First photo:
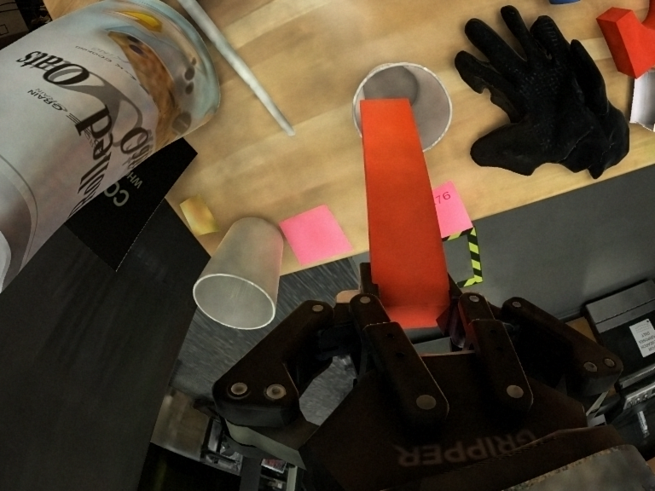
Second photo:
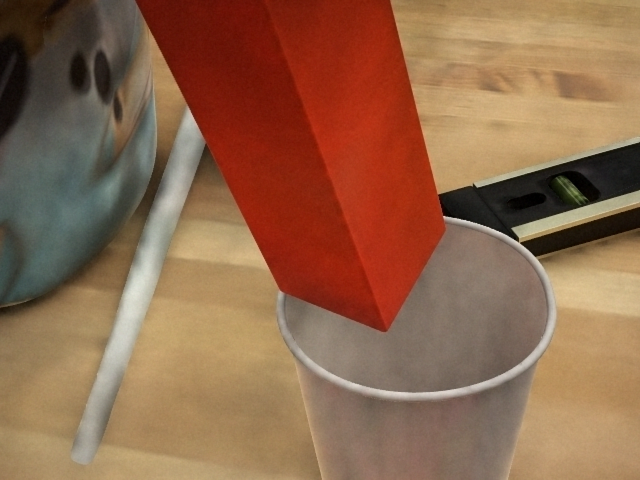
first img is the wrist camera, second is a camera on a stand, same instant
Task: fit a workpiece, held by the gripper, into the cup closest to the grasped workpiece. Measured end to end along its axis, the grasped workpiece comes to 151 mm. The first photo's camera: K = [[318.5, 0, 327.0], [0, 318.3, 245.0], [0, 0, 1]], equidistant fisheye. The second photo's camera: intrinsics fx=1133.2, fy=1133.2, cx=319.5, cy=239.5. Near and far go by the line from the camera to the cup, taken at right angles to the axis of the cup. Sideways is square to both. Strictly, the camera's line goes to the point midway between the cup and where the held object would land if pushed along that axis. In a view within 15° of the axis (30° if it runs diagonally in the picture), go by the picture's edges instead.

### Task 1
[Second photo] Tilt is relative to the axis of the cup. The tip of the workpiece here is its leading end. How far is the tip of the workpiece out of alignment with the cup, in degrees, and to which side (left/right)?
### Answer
10 degrees, right

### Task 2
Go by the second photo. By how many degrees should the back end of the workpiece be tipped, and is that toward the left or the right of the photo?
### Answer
10°, toward the right.

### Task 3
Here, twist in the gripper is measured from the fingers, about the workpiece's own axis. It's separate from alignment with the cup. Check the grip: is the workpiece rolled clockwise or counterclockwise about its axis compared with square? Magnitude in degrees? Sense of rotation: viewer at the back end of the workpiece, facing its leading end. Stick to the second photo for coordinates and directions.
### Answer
6° counterclockwise

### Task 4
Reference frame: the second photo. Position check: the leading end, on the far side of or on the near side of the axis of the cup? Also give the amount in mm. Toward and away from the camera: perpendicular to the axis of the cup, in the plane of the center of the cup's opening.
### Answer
6 mm to the far side

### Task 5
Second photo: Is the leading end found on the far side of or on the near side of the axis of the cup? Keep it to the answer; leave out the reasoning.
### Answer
far side

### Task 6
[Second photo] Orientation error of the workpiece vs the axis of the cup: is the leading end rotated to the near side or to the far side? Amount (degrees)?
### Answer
18° to the far side

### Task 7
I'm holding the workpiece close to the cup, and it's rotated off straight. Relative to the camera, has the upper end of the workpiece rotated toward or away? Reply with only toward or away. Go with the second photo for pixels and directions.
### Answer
toward
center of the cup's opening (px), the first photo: (403, 112)
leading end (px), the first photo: (384, 118)
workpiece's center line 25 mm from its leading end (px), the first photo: (387, 139)
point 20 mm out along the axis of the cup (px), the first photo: (407, 120)
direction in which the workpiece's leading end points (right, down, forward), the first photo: [0.02, -0.87, 0.50]
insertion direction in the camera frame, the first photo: [0.07, -0.64, 0.76]
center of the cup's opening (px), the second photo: (415, 297)
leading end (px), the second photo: (363, 260)
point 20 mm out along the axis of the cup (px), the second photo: (416, 241)
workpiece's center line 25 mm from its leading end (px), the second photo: (345, 210)
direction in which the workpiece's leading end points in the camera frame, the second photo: [0.23, 0.55, 0.81]
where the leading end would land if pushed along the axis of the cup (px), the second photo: (364, 282)
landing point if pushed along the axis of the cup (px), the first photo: (383, 115)
